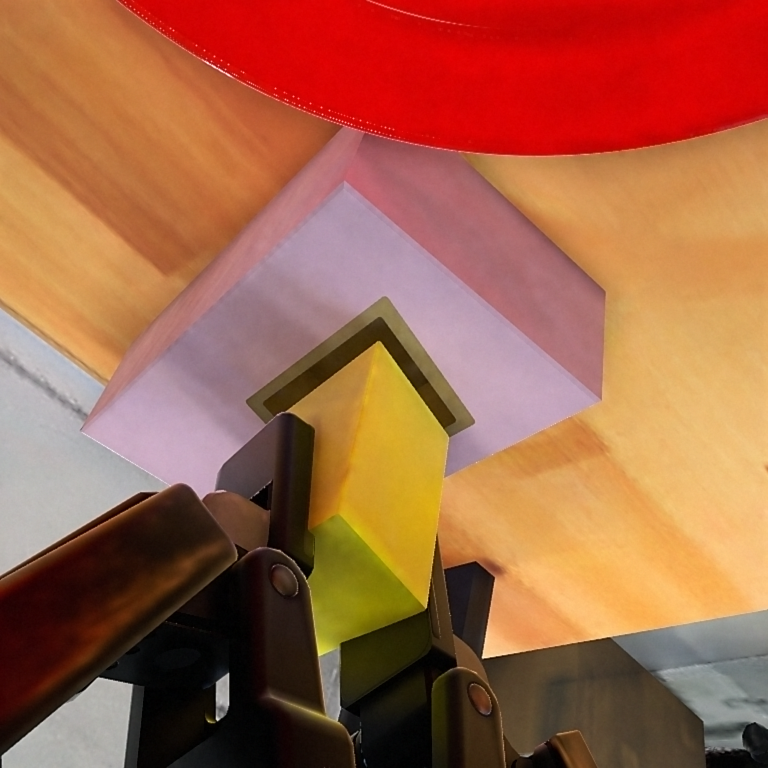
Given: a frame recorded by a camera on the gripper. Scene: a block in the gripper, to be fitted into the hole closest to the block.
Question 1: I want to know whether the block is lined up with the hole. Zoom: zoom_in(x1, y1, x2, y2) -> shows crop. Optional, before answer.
zoom_in(140, 100, 610, 570)
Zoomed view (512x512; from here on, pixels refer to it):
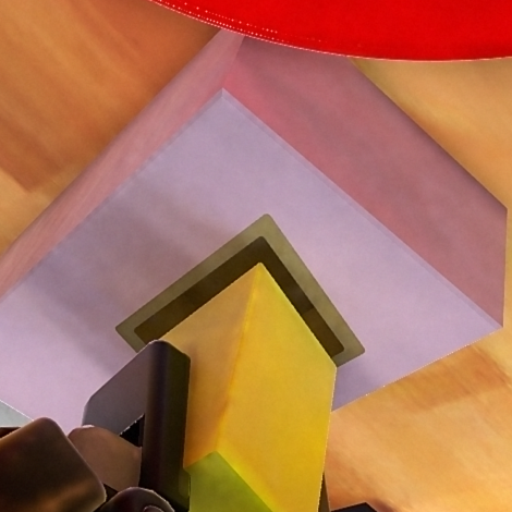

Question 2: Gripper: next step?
Tilt the block's rear end 2 degrees left and 3 degrees away from the camera, pivoting on its leading end. Then push it straight in.
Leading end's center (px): (233, 362)
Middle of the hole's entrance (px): (236, 339)
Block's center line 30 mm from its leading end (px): (200, 495)

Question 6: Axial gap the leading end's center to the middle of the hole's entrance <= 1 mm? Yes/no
No
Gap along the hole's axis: 5.0 mm
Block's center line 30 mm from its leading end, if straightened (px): (192, 498)
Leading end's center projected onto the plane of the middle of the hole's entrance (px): (239, 342)
